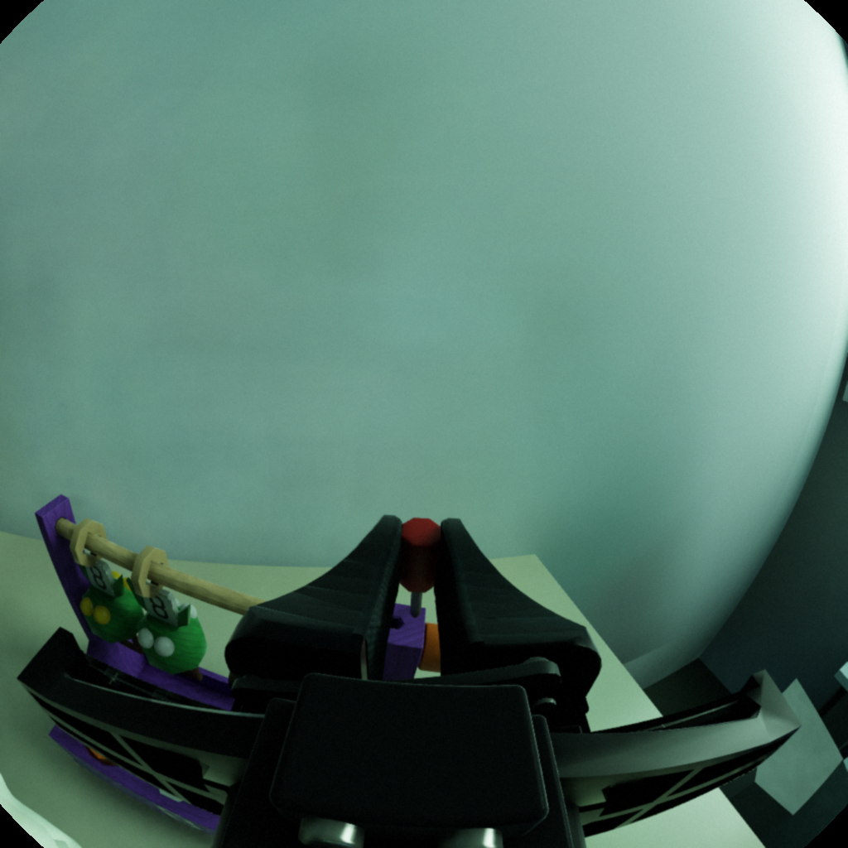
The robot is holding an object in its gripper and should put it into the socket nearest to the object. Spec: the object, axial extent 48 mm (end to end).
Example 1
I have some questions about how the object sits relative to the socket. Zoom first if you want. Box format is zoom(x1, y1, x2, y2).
zoom(350, 540, 450, 640)
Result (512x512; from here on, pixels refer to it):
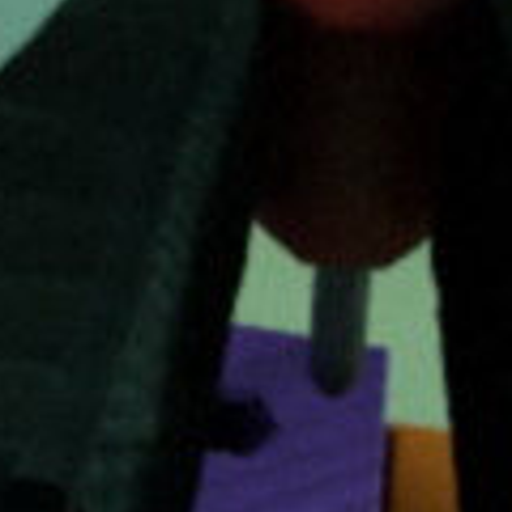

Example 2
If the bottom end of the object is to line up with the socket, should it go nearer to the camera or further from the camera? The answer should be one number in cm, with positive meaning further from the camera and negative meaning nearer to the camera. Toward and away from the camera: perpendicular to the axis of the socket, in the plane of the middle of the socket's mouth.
-0.2

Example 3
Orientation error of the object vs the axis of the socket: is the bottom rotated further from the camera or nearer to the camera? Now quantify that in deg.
10° further
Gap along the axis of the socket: 0.4 cm
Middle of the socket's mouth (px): [225, 420]
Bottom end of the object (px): [334, 389]
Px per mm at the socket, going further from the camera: 9.5
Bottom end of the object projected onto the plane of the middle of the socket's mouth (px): [326, 418]

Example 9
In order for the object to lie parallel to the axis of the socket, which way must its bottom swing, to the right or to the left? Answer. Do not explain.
Left

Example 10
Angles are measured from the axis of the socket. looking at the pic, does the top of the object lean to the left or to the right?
left
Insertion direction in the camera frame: [-0.18, 0.93, 0.33]
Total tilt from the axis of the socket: 12°
